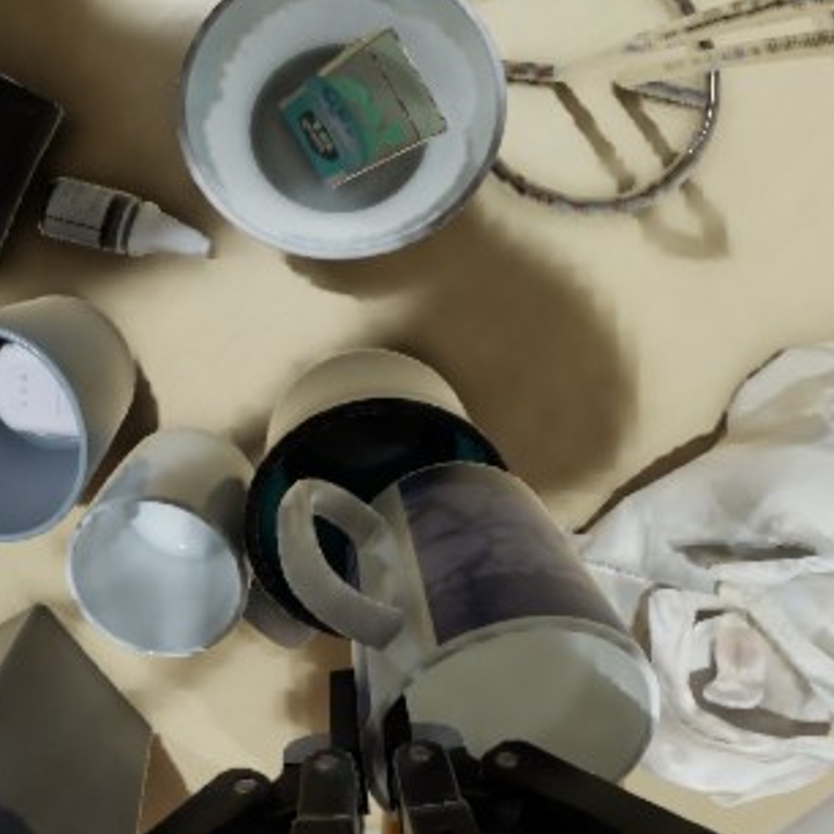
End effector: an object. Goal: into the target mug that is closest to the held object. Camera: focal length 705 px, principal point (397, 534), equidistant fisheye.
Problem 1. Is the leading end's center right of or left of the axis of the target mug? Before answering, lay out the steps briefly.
Leading end at (451, 560), target mug at (383, 533)
Gap along the axis ≈ 16.7 mm
Pushed straight in, it lands at (444, 537)
Its miss has a component of 59.1 px right
Scale that way ≈ 2.69 px/mm
Offset = 59.1 / 2.69 = 22.0 mm
=> right
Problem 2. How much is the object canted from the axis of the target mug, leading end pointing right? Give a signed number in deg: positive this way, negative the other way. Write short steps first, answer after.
Leading end at (451, 560)
50 mm back along its center line: (481, 644)
If it were straight, that would be at (478, 646)
The difference has a component of 3.8 px right
At about 3.39 px/mm, that's 3.8 / 3.39 = 1.1 mm
Its rear end leans asin(1.1 / 50) = 1° that way, so its leading end points left
=> -1
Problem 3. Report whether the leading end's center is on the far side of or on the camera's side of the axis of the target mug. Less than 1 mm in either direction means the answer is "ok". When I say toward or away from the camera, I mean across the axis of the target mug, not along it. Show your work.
Leading end at (451, 560), target mug at (383, 533)
Gap along the axis ≈ 16.7 mm
Pushed straight in, it lands at (444, 537)
Its miss has a component of 17.4 px away from the camera
Scale that way ≈ 2.34 px/mm
Offset = 17.4 / 2.34 = 7.4 mm
=> far side
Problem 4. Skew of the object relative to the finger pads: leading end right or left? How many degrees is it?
1 degree left
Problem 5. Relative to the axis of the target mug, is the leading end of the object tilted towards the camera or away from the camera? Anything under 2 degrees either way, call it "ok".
ok
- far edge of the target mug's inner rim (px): (409, 633)
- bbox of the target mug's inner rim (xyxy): [254, 413, 508, 635]
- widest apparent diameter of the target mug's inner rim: 254 px
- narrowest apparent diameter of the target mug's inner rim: 221 px
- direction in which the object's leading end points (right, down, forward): [-0.11, -0.47, 0.88]
